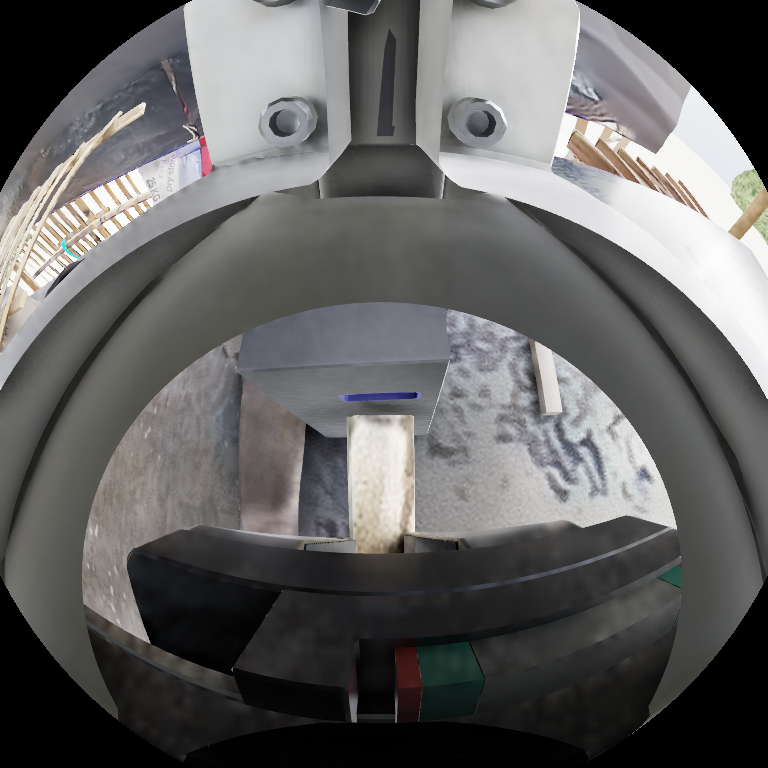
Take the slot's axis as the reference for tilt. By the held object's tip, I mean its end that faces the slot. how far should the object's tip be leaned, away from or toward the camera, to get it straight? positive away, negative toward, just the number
+13°
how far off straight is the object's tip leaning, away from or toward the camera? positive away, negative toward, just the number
-13°
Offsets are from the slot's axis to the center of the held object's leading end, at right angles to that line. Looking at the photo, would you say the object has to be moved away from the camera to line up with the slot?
No
